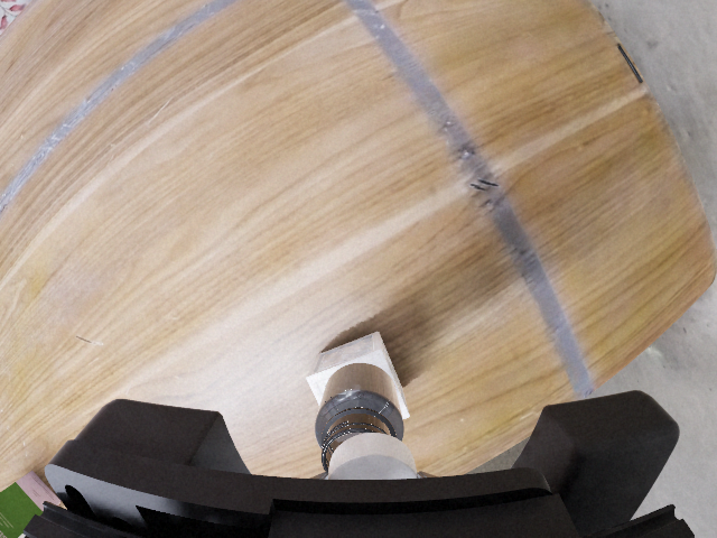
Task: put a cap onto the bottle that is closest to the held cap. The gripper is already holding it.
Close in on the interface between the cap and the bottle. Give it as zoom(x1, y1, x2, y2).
zoom(310, 368, 480, 538)
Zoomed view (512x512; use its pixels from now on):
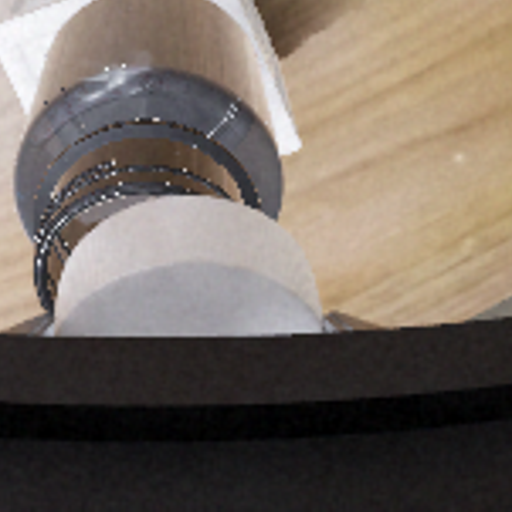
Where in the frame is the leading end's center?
(187, 303)
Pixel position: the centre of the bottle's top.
(144, 280)
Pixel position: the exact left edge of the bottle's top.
(31, 277)
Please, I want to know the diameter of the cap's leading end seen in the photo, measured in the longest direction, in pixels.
258
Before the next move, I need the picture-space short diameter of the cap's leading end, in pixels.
204
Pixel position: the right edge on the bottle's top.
(259, 279)
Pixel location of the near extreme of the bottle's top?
(144, 184)
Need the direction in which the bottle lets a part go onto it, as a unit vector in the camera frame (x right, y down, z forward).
[0.02, -0.06, 1.00]
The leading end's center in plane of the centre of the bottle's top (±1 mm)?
No
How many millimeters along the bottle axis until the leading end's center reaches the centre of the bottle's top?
4 mm
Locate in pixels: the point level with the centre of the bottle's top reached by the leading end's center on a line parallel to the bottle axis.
(186, 288)
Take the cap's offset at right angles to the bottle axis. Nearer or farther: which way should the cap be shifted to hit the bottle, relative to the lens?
Nearer
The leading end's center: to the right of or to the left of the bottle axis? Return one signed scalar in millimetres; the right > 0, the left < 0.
6
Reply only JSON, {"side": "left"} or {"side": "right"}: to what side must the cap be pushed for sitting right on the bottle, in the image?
{"side": "left"}
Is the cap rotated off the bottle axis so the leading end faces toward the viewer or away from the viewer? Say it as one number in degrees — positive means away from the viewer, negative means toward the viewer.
1
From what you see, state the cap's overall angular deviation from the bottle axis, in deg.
1
